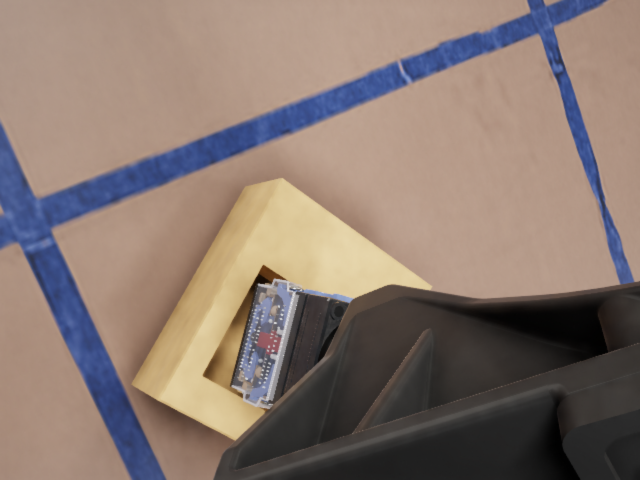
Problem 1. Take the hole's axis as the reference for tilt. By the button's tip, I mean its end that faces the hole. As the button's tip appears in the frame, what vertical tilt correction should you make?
Tip tilted down

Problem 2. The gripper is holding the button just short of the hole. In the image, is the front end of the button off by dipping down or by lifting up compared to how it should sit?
up

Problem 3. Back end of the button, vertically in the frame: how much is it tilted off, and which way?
2°, down

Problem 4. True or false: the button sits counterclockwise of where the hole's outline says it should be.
True.

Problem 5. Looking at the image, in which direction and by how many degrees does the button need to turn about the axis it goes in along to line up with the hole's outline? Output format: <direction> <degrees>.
clockwise 16

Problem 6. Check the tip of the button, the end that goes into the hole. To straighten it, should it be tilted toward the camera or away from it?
Away from it
